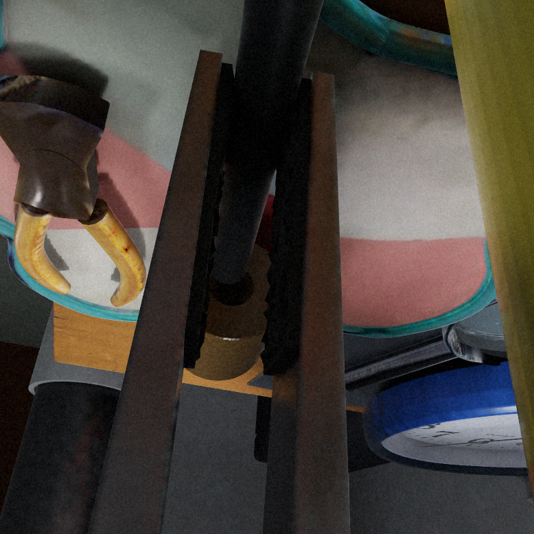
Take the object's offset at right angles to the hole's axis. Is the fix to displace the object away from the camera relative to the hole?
No
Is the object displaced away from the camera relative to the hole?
Yes
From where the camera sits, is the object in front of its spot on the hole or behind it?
behind
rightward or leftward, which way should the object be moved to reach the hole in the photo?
rightward
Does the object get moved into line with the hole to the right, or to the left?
right
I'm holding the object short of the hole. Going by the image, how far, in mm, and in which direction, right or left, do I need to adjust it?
2 mm, right
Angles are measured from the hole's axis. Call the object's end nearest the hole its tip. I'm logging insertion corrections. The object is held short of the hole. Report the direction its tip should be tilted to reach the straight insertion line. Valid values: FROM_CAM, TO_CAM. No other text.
TO_CAM
